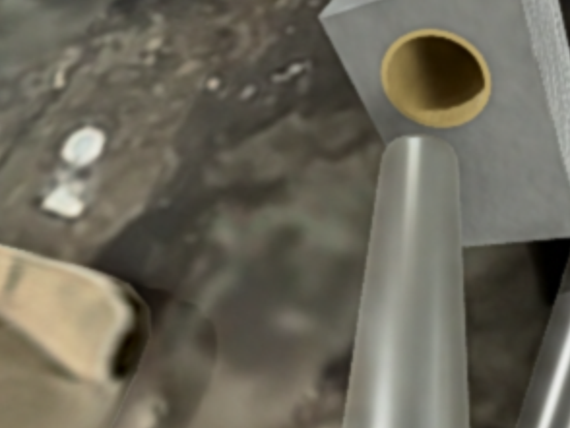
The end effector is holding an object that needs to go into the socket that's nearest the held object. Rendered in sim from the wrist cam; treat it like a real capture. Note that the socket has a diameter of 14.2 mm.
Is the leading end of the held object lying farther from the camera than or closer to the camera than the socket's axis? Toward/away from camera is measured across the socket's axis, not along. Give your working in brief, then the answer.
Leading end at (420,156), socket at (434,81)
Gap along the axis ≈ 9.1 mm
Pushed straight in, it lands at (433,118)
Its miss has a component of 34.8 px farther from the camera
Scale that way ≈ 5.63 px/mm
Offset = 34.8 / 5.63 = 6.2 mm
=> Farther
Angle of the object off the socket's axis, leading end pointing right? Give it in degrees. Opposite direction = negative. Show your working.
Leading end at (420,156)
30 mm back along its center line: (408,382)
If it were straight, that would be at (351,353)
The difference has a component of 66.5 px right
At about 10.13 px/mm, that's 66.5 / 10.13 = 6.6 mm
Its back end leans asin(6.6 / 30) = 13° that way, so its leading end points left
=> -13
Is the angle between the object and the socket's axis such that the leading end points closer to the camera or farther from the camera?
Closer
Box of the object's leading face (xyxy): [382, 130, 457, 178]
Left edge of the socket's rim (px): (387,64)
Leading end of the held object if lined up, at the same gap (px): (421,118)
